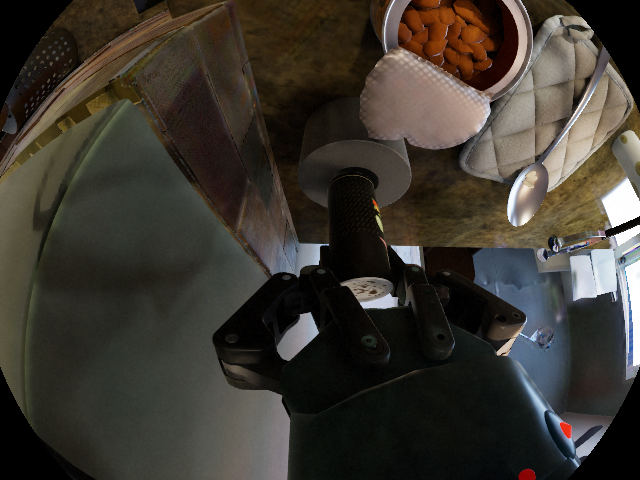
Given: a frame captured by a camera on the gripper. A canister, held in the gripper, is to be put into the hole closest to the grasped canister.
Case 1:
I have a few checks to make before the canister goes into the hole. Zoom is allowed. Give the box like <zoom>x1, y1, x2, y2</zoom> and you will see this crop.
<zoom>250, 110, 450, 310</zoom>
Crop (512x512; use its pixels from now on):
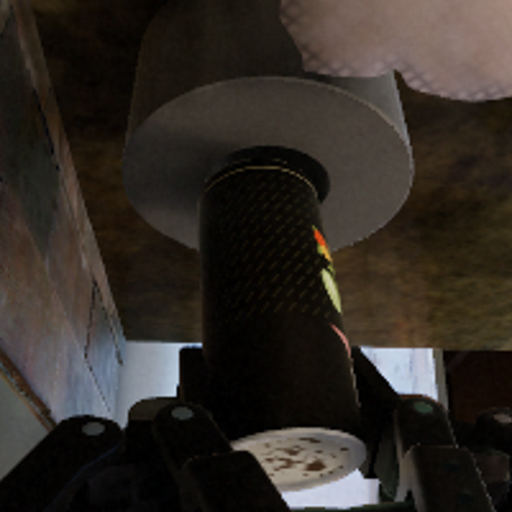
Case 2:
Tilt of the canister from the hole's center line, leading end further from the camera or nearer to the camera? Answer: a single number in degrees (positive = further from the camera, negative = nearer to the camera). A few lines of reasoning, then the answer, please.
If it were straight, the canister would be seen about 54° from end-on
It's seen about 44° from end-on
Its rear end leans 54 - 44 = 10° nearer to the camera, so its leading end points further from the camera
So: +10
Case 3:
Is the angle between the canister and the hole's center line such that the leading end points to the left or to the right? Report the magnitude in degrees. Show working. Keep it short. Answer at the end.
Leading end at (257, 202)
50 mm back along its center line: (274, 327)
If it were straight, that would be at (257, 342)
The difference has a component of 16.8 px to the right
At about 3.52 px/mm, that's 16.8 / 3.52 = 4.8 mm
Its rear end leans asin(4.8 / 50) = 6° that way, so its leading end points to the left
So: Left, 6°
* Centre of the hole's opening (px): (268, 186)
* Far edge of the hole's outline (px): (268, 221)
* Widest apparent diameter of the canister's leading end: 120 px
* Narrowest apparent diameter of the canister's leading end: 86 px
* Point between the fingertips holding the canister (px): (268, 376)
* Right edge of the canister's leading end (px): (316, 198)
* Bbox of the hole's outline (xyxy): [205, 145, 329, 221]
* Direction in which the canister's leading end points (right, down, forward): [-0.02, -0.82, 0.57]
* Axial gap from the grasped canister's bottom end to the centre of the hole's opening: 6.6 mm
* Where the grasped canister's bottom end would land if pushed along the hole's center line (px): (256, 187)
